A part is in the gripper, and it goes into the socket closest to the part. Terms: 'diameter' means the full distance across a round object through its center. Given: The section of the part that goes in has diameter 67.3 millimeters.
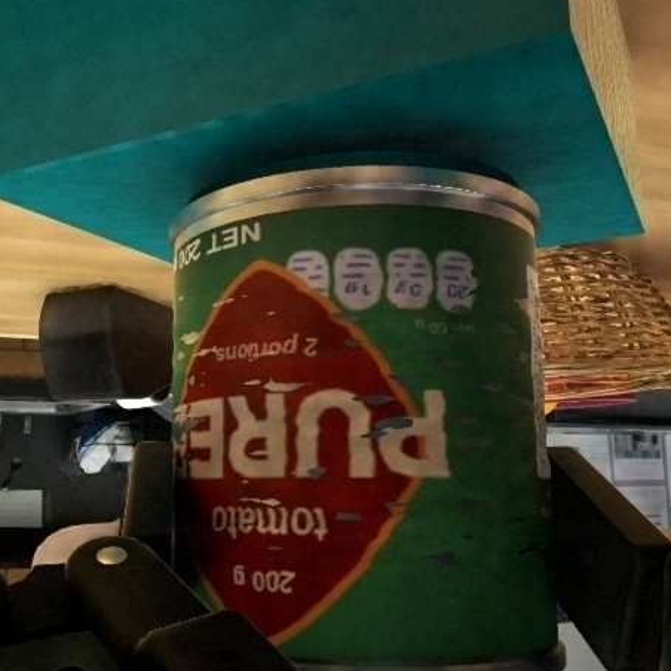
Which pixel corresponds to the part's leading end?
(348, 231)
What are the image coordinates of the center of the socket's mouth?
(347, 211)
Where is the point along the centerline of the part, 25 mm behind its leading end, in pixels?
(351, 363)
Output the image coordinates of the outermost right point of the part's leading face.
(536, 223)
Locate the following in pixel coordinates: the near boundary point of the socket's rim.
(345, 152)
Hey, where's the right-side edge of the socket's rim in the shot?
(517, 201)
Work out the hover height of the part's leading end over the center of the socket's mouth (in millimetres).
9.6
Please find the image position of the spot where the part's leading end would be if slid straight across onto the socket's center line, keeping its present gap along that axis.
(349, 256)
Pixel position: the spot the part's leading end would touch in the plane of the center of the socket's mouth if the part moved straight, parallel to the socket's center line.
(346, 182)
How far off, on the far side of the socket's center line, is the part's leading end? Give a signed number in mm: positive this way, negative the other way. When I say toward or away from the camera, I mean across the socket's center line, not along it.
-18.6
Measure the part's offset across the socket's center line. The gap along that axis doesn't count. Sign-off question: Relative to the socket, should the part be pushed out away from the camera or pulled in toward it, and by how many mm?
Out away from the camera, 18.6 mm
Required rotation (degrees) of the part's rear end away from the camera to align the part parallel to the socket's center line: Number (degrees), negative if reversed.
1
